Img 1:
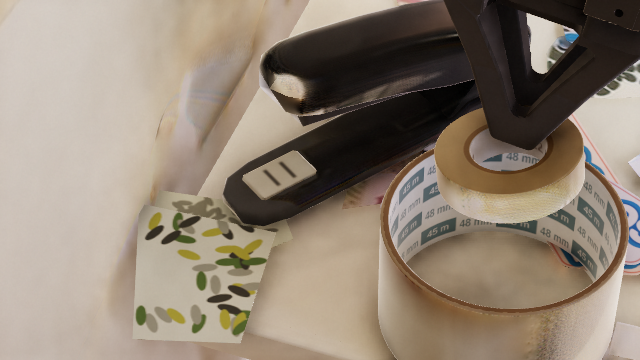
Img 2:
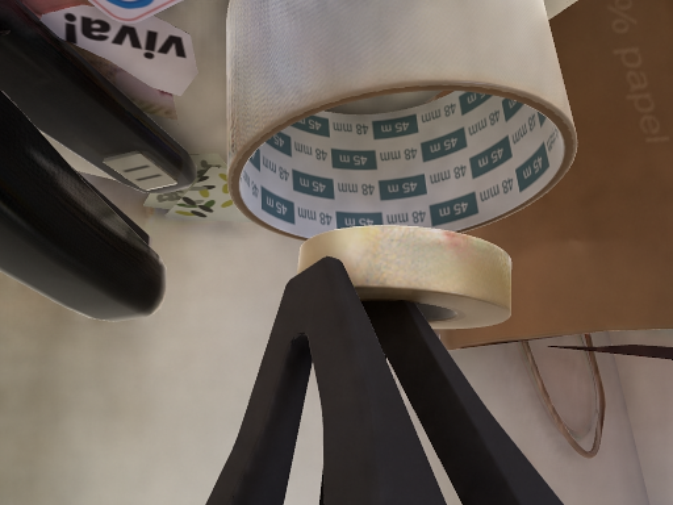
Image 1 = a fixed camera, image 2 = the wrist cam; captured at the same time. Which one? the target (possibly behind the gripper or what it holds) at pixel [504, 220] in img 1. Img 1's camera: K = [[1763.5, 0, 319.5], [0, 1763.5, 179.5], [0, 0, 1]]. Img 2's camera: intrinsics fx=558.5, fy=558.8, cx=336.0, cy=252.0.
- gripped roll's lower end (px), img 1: (510, 177)
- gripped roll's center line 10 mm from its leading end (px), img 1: (508, 152)
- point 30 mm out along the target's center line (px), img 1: (510, 154)
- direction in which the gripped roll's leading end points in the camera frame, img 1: [0.13, 0.78, 0.61]
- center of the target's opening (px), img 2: (398, 187)
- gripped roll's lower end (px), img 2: (403, 258)
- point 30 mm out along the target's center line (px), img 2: (412, 308)
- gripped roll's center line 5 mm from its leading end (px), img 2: (401, 279)
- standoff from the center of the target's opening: 18.6 mm
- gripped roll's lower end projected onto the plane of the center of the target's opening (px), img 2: (394, 185)
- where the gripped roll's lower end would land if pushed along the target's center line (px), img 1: (506, 216)

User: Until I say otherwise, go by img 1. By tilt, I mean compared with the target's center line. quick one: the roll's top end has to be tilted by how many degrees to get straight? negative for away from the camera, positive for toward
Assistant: +6.2°

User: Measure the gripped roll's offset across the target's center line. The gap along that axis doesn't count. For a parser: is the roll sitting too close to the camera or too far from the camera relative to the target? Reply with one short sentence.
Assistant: It is too far from the camera.

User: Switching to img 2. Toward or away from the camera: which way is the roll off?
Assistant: Toward the camera

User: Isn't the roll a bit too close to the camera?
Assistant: Yes
